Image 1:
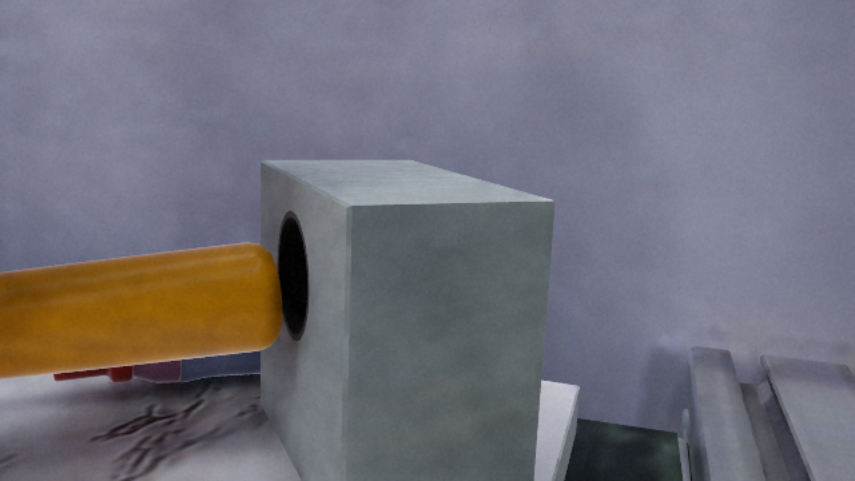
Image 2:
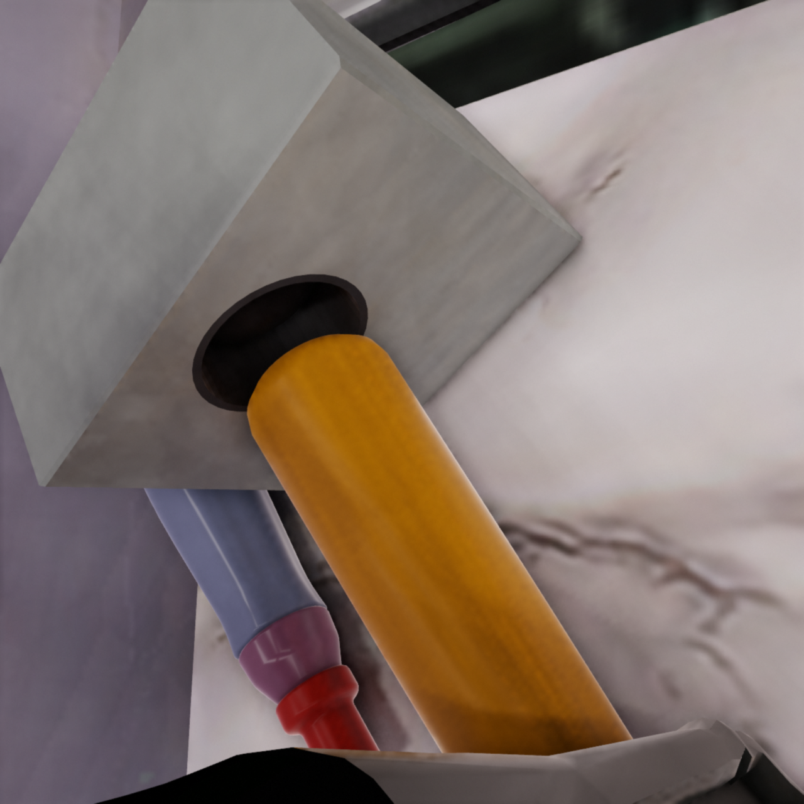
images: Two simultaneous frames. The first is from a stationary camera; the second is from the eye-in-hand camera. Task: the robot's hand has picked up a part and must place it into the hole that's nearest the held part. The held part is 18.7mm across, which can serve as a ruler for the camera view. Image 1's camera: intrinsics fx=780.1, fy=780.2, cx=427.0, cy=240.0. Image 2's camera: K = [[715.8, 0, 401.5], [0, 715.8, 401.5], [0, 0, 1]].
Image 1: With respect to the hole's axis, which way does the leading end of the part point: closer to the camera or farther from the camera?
Closer

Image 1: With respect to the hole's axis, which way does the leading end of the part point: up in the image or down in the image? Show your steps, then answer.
Leading end at (275, 293)
30 mm back along its center line: (87, 315)
If it were straight, that would be at (86, 306)
The difference has a component of 9.3 px down in the image
At about 6.32 px/mm, that's 9.3 / 6.32 = 1.5 mm
Its tail end leans asin(1.5 / 30) = 3° that way, so its leading end points up in the image
Final answer: Up
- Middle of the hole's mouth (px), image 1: (292, 275)
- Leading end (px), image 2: (308, 373)
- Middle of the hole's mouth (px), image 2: (284, 348)
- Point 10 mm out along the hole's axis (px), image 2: (321, 409)
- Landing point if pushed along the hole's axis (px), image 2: (299, 358)
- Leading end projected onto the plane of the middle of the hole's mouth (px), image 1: (290, 292)

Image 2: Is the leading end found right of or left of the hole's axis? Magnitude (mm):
0.8 mm right
